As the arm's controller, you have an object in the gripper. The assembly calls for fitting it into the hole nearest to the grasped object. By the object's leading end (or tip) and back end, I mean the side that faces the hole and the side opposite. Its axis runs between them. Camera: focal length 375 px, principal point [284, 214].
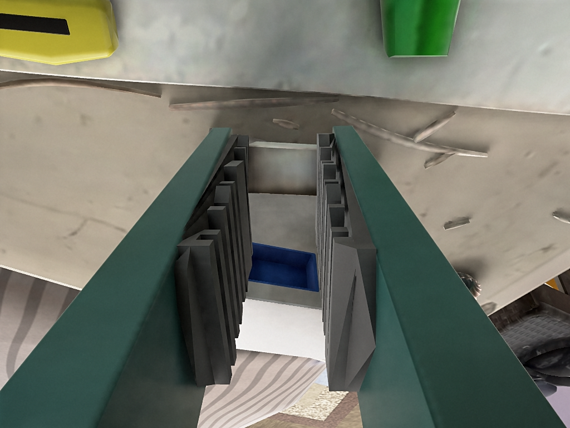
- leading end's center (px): [286, 189]
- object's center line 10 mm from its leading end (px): [286, 145]
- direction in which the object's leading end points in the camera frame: [-0.01, 0.96, 0.27]
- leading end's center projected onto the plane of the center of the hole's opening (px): [261, 262]
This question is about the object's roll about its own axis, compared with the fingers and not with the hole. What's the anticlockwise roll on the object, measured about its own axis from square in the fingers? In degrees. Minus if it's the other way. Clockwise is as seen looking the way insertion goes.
-7.6
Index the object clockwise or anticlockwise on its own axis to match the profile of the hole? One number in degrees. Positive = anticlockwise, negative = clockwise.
12.8
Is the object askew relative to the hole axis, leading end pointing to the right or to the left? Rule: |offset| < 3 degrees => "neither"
right
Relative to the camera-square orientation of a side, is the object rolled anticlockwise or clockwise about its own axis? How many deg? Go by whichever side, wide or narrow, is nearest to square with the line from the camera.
clockwise, 8.2 degrees
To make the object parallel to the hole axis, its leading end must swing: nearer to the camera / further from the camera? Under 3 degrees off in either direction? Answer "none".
further
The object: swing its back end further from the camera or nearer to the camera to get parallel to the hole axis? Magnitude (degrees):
nearer, 23.3 degrees
